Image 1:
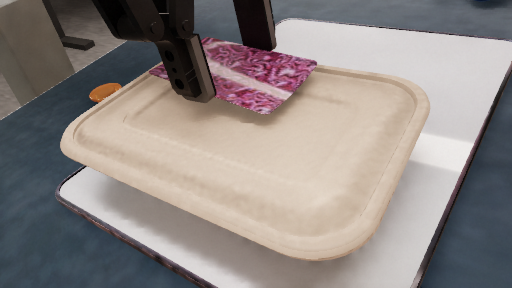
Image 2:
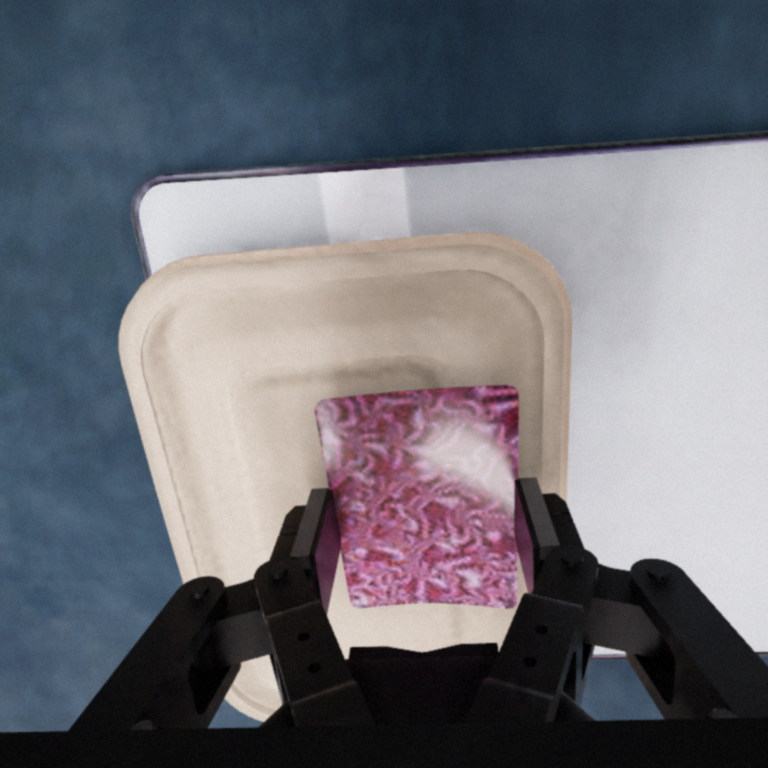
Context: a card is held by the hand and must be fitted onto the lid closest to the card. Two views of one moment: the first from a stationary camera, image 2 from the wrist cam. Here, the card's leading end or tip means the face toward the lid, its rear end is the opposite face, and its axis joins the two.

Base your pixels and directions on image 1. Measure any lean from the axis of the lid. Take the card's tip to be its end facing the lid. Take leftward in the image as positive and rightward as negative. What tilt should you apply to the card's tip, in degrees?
-5°
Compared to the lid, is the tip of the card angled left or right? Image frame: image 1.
Left.
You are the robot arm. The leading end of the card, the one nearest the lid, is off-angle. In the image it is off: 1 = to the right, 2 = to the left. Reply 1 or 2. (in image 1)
2
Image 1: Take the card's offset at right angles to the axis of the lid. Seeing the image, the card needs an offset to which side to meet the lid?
The left
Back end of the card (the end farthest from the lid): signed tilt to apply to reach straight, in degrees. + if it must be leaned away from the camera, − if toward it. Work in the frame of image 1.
3°
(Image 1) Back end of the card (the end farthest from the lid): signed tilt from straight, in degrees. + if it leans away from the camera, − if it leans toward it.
-3°
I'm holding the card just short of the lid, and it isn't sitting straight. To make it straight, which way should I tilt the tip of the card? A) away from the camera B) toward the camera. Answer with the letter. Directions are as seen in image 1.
B
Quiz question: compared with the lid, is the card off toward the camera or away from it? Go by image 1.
Away from it
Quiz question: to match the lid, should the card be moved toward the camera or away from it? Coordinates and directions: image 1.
Toward it
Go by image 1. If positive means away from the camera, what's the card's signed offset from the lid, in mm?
+31.2 mm
